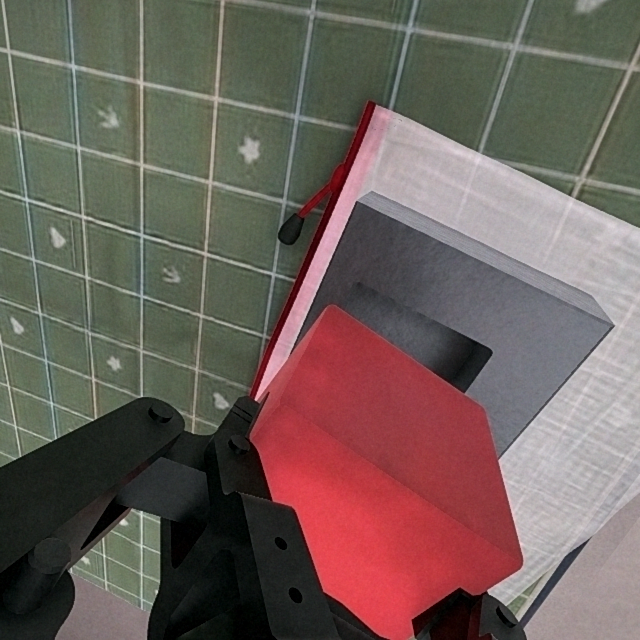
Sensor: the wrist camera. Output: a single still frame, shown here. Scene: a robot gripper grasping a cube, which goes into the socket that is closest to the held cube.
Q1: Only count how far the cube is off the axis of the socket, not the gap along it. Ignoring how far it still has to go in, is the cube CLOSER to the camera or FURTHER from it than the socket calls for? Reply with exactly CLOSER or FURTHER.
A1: CLOSER
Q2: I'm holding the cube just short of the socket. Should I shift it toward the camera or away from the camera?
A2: I should shift it away from the camera.
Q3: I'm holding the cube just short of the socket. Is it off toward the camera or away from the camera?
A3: It's off toward the camera.
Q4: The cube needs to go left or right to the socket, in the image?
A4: Right
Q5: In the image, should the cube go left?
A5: No
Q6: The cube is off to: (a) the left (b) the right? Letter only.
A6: a
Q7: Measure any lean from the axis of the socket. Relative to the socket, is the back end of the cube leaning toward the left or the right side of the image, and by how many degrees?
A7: Toward the right side, 5 degrees
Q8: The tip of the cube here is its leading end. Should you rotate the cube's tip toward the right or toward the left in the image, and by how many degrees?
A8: Toward the right, 5°
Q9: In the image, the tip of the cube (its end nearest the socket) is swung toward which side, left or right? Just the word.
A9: left
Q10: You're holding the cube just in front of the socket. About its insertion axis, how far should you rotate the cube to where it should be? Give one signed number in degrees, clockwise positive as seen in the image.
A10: -11°
